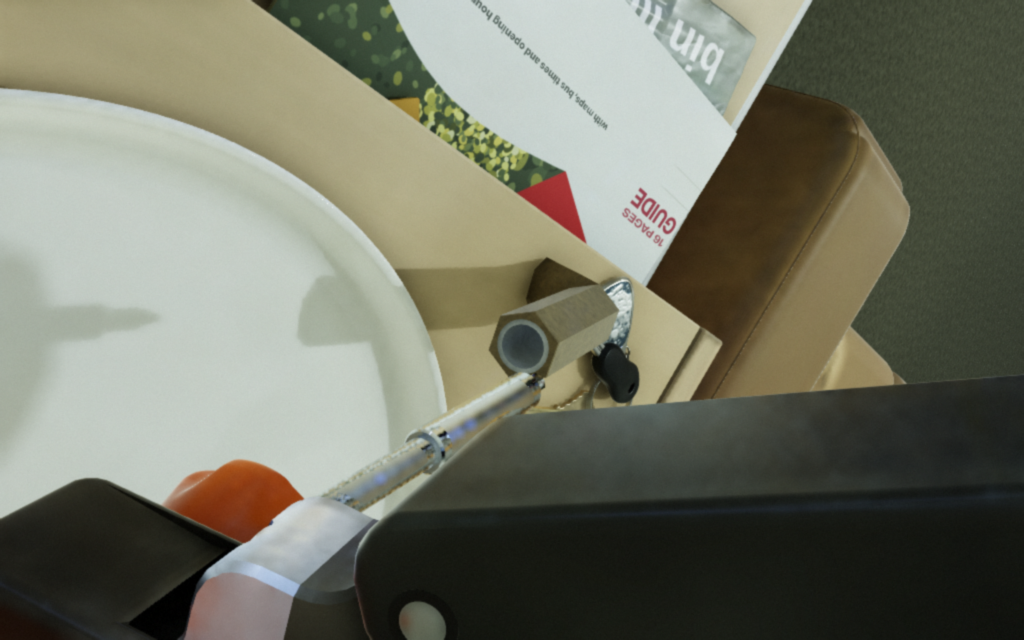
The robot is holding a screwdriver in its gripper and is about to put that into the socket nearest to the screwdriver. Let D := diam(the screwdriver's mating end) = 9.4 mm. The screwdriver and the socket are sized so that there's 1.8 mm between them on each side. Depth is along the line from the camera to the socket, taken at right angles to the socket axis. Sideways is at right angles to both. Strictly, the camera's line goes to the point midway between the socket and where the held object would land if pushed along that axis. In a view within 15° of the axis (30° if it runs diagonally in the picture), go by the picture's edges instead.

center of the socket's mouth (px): [522, 346]
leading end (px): [542, 379]
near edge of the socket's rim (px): [540, 336]
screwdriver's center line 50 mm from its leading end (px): [442, 440]
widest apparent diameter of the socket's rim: 45 px
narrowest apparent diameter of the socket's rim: 41 px
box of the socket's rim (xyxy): [502, 324, 543, 368]
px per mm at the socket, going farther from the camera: 3.2
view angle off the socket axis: 25°
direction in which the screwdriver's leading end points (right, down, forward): [0.43, -0.19, 0.88]
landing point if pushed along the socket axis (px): [578, 357]

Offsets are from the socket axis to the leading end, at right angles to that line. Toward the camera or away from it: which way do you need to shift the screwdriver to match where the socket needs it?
Away

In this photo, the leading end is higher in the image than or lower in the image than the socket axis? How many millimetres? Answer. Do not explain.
lower, 10.2 mm

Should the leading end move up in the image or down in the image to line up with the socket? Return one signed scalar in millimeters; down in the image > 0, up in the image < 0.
-10.2

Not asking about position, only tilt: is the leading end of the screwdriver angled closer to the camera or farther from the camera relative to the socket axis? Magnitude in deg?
closer, 3°

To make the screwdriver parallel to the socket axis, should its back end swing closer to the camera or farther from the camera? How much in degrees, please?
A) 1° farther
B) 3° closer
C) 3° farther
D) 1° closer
B
